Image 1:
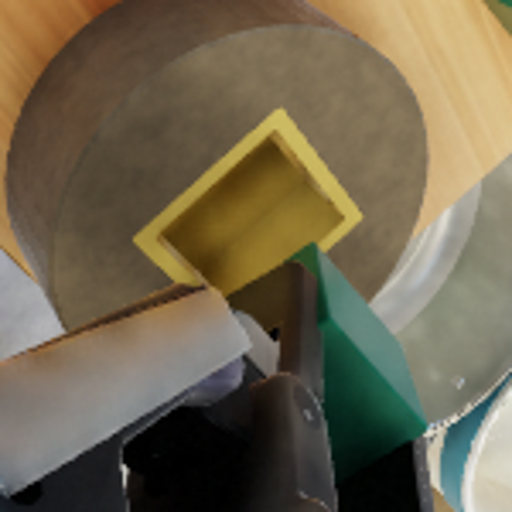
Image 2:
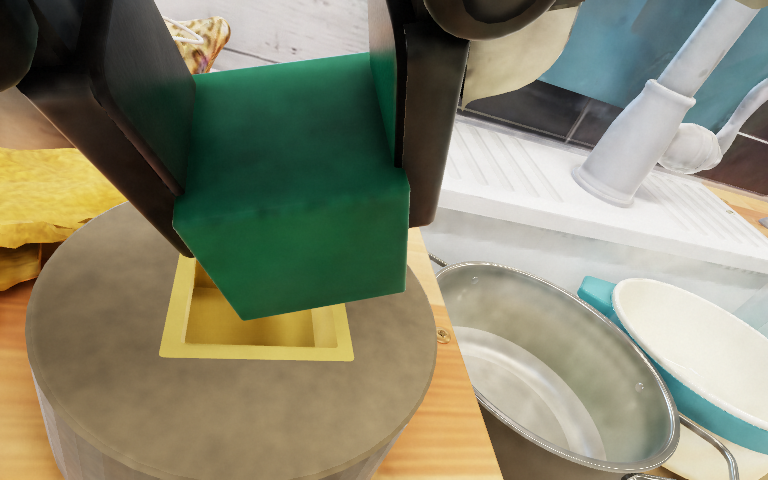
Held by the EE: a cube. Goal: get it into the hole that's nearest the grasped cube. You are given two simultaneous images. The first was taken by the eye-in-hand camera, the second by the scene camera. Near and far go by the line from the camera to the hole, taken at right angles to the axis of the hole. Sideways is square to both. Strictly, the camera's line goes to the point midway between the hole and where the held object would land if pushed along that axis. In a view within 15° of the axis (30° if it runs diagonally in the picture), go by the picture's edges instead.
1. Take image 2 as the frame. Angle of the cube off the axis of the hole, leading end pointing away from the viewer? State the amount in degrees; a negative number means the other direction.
21

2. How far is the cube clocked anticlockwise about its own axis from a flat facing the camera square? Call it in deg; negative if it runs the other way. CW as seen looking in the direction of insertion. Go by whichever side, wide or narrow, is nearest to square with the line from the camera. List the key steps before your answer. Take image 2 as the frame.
Across its leading end, its midline runs from (240,252) to (390,227)
Square to the camera, that would run from (241,259) to (388,220)
So it's rolled about 7° clockwise
=> -7

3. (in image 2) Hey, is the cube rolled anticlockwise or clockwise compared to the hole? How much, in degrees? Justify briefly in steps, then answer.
Across its leading end, its midline runs from (240,252) to (390,227)
Matched to the hole, that would run from (240,250) to (391,229)
So it's rolled about 2° anticlockwise
=> Anticlockwise, 2 deg

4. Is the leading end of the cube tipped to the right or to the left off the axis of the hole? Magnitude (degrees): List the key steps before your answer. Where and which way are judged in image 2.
Leading end at (316,239)
20 mm back along its center line: (297,169)
If it were straight, that would be at (343,149)
The difference has a component of 39.7 px to the left
At about 6.29 px/mm, that's 39.7 / 6.29 = 6.3 mm
Its tail end leans asin(6.3 / 20) = 18° that way, so its leading end points to the right
=> Right, 18 deg

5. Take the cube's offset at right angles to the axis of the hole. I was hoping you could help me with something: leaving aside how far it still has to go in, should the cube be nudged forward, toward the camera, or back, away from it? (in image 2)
back

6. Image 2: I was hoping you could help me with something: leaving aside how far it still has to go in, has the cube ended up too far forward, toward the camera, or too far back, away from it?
forward
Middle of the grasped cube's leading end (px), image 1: (297,335)
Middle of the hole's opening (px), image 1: (254,228)
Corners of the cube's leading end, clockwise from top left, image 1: (189,325), (313,238), (402,344), (283,423)
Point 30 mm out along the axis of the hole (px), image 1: (331,310)
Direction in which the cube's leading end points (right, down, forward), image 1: [-0.14, -0.30, 0.94]
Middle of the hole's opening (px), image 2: (264,289)
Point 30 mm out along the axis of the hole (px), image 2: (288,182)
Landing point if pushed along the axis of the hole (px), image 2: (293,318)
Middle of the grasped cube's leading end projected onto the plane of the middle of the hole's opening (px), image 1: (241,271)

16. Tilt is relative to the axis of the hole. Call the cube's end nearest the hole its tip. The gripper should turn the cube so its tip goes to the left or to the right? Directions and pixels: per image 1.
So the tip goes to the left.

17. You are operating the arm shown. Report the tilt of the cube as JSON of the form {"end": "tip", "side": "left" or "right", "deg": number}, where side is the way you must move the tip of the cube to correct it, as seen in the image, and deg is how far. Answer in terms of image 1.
{"end": "tip", "side": "left", "deg": 15}

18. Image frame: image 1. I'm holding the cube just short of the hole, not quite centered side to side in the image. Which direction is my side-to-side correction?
Rightward.

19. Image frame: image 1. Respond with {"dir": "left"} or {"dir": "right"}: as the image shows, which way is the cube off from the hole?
{"dir": "left"}

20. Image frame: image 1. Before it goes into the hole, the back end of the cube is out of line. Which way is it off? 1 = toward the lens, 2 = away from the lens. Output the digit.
1

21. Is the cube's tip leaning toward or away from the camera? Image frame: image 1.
It's leaning away from the camera.
